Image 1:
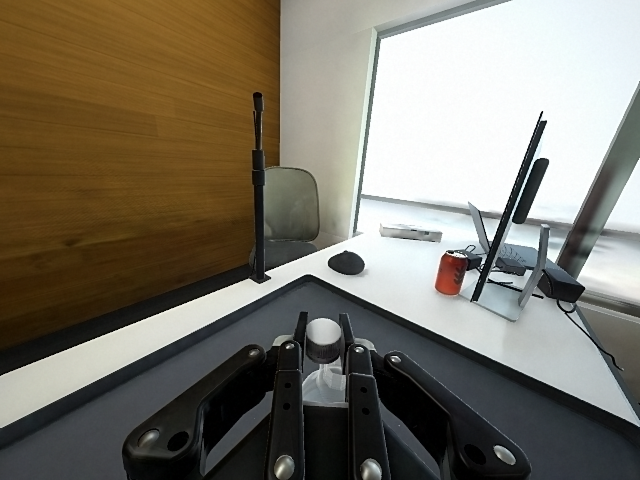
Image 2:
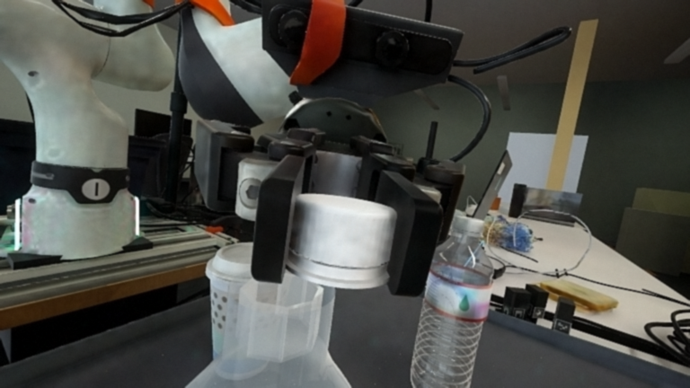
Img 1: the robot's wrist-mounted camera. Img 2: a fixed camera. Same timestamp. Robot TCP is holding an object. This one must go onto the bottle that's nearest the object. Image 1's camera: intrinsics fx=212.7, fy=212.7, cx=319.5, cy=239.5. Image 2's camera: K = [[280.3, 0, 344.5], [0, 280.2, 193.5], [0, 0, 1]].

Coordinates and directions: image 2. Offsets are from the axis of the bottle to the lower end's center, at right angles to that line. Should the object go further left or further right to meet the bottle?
left
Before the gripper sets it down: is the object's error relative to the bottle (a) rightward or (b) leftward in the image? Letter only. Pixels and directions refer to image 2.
a
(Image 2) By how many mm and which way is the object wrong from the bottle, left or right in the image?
12.8 mm right
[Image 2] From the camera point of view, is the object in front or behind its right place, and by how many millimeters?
In front, 3.7 mm
